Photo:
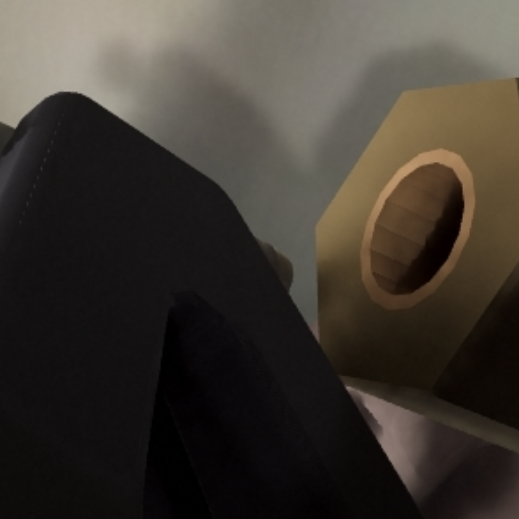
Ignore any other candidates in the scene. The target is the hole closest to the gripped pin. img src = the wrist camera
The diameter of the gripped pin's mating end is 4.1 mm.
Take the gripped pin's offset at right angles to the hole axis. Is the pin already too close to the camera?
No
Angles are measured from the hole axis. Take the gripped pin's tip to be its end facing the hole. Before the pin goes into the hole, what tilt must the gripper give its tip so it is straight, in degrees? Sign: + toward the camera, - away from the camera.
+17°
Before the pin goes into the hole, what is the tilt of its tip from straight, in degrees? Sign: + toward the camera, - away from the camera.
-17°
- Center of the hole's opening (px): (415, 228)
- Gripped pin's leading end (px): (272, 278)
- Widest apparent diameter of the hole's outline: 141 px
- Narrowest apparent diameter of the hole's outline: 81 px
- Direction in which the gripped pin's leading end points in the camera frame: [0.64, 0.37, 0.67]
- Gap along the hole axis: 2.9 mm
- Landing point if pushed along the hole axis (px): (306, 292)
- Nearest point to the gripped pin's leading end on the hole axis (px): (380, 211)
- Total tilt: 17°
